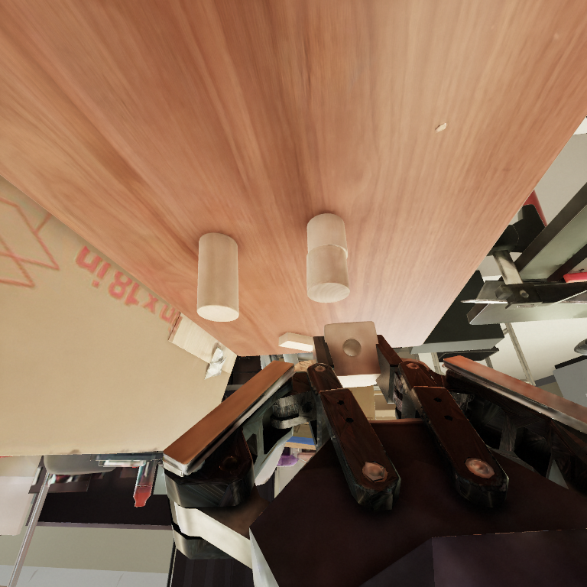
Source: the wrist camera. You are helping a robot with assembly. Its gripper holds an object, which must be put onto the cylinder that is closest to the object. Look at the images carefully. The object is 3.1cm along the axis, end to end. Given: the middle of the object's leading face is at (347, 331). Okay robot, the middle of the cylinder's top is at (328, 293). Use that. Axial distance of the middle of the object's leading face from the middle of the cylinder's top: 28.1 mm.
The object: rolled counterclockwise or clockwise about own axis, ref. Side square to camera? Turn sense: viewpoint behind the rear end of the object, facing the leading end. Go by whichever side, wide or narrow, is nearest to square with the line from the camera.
Clockwise
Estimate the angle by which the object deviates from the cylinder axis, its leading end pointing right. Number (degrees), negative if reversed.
-1
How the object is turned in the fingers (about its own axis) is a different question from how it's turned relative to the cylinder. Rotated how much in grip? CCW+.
+5°
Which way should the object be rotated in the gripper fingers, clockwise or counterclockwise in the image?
Clockwise
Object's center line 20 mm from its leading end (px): (351, 363)
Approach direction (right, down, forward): [-0.01, -0.88, 0.47]
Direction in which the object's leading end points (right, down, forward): [-0.02, -0.86, 0.51]
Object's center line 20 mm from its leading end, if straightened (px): (350, 364)
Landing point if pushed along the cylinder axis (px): (343, 291)
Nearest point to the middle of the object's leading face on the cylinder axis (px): (331, 333)
